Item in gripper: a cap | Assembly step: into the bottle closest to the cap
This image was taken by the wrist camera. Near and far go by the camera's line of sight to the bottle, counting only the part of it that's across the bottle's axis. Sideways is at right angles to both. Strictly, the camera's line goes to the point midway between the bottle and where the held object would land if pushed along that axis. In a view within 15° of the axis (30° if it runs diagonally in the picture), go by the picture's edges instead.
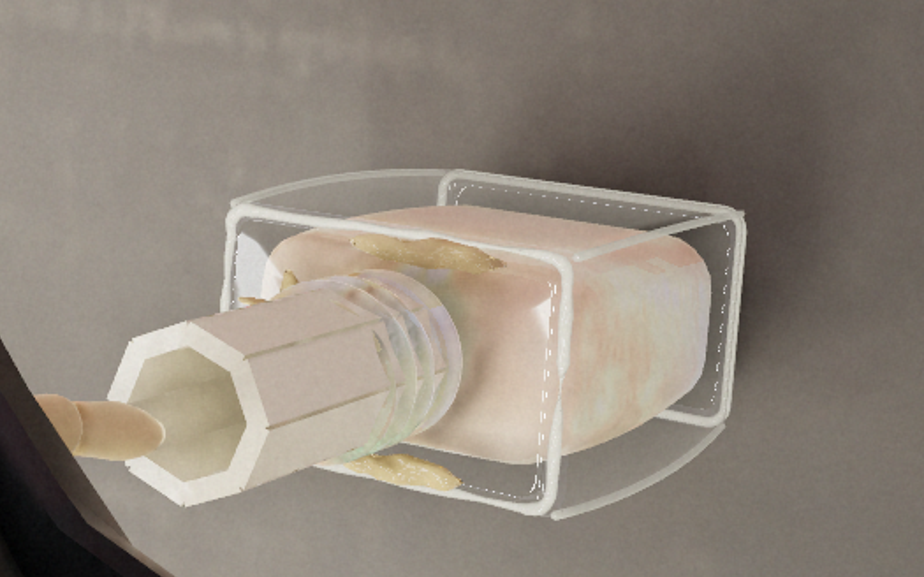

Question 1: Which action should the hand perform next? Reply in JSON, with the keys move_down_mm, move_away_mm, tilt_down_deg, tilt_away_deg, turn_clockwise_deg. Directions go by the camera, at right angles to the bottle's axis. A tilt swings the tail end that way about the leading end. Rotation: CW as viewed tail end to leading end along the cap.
{"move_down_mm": -0.3, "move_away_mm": 0.4, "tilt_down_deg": 10, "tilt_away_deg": 6, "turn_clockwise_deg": 0}
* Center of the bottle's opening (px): x=186, y=414
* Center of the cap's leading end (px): x=147, y=432
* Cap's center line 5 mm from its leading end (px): x=104, y=430
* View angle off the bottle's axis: 32 deg
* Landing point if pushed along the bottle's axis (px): x=194, y=417
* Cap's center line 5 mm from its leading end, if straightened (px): x=100, y=447
